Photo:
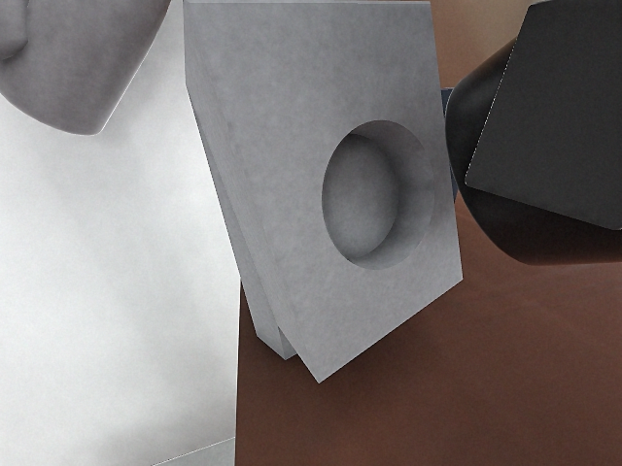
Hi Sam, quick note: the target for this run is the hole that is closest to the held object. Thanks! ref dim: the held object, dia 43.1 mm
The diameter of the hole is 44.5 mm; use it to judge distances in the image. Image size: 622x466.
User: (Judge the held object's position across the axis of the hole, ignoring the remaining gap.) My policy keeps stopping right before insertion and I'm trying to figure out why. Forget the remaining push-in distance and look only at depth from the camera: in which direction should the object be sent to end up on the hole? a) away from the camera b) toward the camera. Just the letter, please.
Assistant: b
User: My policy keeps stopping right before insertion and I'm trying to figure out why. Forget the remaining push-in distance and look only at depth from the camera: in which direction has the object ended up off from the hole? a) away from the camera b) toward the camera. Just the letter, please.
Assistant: a
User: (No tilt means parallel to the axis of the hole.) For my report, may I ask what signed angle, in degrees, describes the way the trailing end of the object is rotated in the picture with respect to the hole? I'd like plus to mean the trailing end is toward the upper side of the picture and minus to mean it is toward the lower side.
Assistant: +18°
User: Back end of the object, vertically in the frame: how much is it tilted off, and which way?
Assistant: 18°, up
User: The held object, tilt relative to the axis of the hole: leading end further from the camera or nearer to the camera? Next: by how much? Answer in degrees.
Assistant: 0°
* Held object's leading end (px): (512, 166)
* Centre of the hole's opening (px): (385, 198)
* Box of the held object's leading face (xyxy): [442, 76, 565, 266]
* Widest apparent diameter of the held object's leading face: 202 px
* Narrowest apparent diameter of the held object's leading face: 102 px
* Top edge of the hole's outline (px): (385, 120)
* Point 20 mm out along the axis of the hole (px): (449, 197)
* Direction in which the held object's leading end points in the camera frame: [-0.41, 0.19, 0.89]
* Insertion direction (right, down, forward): [-0.45, -0.12, 0.88]
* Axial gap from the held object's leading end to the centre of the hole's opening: 27.2 mm
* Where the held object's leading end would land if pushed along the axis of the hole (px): (409, 176)
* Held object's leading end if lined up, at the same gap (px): (483, 197)
